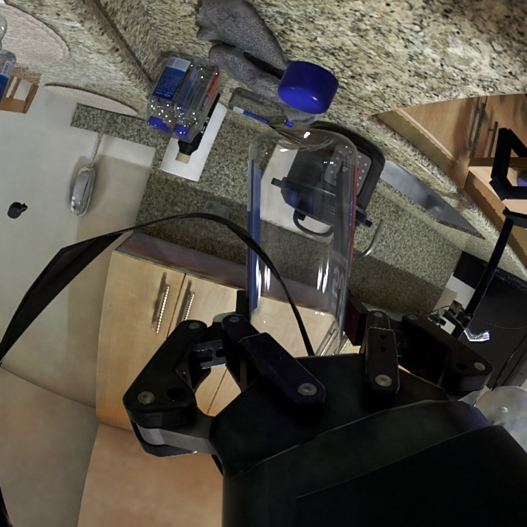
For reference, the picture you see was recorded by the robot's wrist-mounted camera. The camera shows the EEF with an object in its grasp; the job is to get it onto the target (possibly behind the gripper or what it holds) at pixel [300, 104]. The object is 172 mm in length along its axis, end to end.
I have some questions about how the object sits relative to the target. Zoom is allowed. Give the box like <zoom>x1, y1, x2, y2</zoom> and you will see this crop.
<zoom>170, 20, 420, 270</zoom>
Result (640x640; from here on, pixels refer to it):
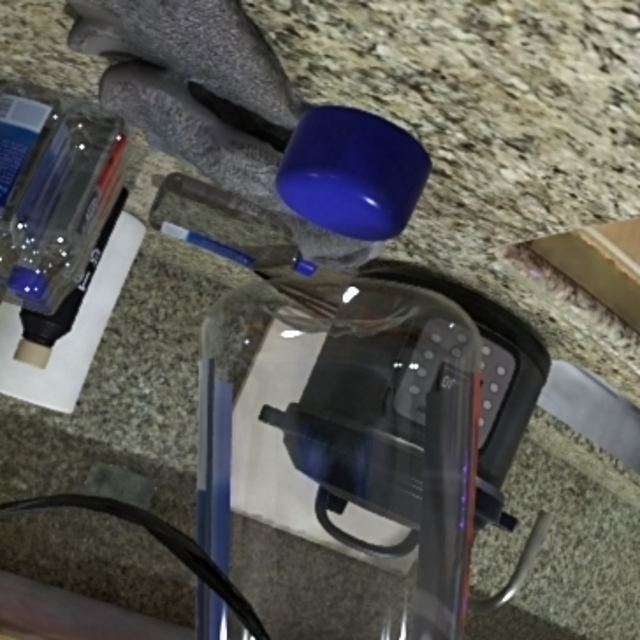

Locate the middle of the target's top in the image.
[334, 215]

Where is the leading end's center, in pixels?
[337, 301]

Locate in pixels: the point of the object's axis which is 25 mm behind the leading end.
[335, 404]

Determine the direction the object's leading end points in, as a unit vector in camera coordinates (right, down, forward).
[0.02, -0.97, -0.24]

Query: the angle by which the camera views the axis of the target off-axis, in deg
69.4

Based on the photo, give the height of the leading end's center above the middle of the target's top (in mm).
15.2

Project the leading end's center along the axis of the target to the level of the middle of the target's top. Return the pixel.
[361, 246]

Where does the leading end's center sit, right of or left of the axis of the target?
right

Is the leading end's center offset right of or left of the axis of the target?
right

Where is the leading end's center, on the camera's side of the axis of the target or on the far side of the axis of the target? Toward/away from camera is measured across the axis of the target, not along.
far side

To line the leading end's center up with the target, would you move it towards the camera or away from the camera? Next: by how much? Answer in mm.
13.1 mm towards

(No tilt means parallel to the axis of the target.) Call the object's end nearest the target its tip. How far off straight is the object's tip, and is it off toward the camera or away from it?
1.6°, away from the camera

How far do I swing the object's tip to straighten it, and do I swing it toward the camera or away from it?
1.6°, toward the camera
